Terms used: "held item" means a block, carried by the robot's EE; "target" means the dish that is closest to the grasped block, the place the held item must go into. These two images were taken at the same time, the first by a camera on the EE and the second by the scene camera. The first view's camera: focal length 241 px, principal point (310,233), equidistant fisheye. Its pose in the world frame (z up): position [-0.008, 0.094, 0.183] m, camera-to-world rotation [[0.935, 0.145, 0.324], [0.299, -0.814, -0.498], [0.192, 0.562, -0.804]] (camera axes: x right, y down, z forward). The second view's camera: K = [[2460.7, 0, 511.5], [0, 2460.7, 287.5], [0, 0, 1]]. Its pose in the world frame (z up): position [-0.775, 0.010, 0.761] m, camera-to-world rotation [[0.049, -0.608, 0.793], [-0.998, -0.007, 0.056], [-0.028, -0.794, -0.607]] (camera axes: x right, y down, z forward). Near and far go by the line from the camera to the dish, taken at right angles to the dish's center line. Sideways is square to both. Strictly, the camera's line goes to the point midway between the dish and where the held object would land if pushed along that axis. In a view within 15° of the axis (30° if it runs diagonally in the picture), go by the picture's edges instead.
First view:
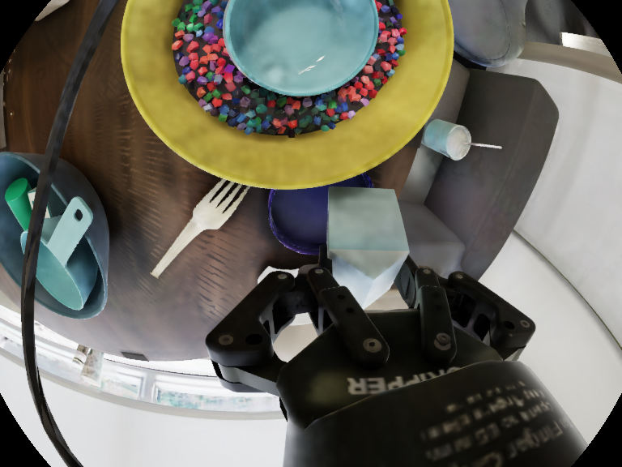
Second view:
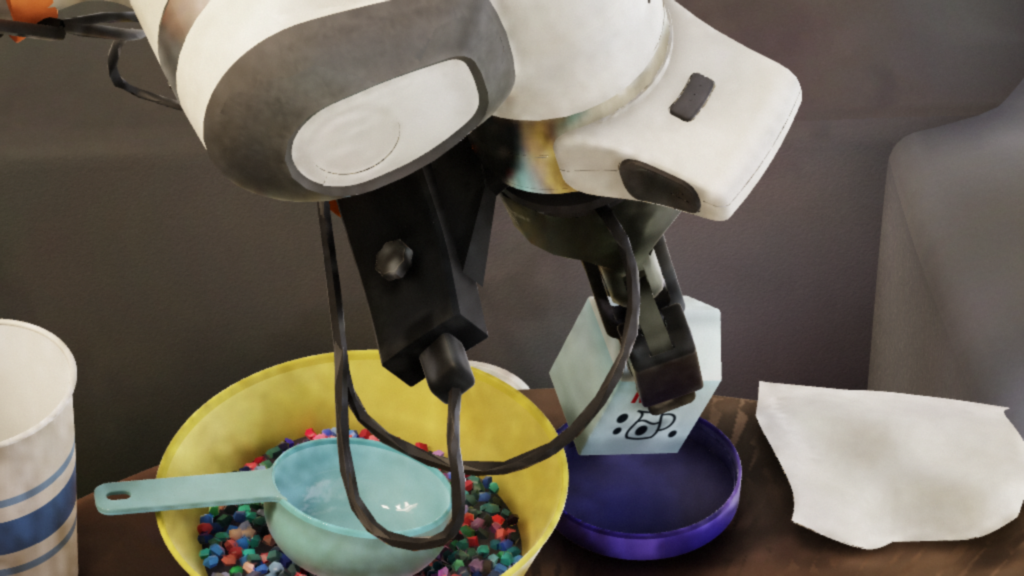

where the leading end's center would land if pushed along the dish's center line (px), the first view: (351,202)

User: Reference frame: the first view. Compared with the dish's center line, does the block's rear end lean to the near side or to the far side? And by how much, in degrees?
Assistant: 7° to the far side
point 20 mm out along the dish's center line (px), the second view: (639,433)
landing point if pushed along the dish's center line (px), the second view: (612,436)
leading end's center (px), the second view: (612,413)
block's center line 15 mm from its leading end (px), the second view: (624,393)
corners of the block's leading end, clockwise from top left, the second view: (548,372), (646,370), (677,453), (577,457)
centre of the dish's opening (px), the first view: (324,211)
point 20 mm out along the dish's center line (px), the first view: (330,224)
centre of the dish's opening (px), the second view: (639,467)
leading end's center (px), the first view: (357,211)
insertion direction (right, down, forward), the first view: [-0.19, -0.56, 0.80]

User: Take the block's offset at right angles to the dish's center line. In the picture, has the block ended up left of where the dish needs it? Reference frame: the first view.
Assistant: No
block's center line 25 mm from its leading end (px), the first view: (359,236)

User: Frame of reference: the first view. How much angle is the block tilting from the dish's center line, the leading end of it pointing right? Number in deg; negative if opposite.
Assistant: 21

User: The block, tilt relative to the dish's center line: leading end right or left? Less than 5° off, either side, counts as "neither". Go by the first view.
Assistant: right
